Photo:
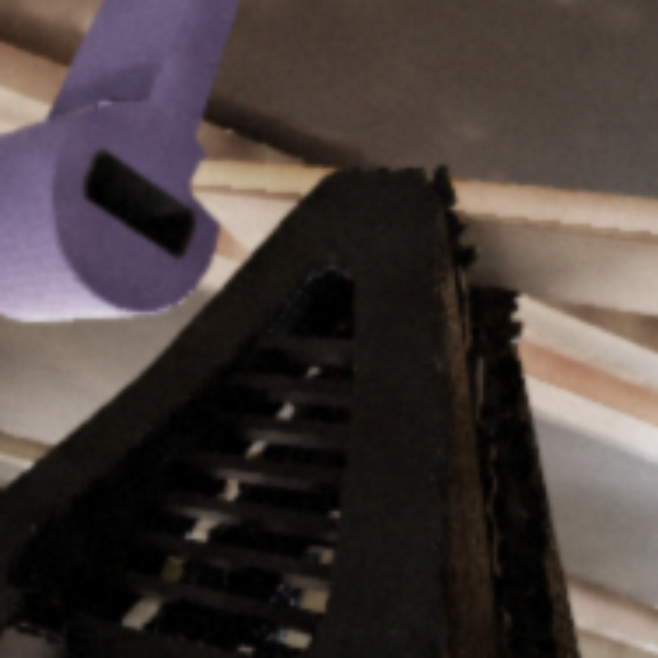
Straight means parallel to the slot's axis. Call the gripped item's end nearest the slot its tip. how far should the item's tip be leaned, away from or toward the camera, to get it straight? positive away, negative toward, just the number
+5.8°
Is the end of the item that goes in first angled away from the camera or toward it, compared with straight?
toward
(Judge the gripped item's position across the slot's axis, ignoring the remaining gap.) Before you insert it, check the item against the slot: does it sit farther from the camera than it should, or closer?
Closer
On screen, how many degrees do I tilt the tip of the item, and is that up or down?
11.9°, down
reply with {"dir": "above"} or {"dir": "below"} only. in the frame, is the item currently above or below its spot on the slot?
{"dir": "below"}
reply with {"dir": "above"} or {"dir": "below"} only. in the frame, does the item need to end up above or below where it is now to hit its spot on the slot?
{"dir": "above"}
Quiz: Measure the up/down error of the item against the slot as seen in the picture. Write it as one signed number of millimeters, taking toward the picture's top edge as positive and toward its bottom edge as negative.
-3 mm
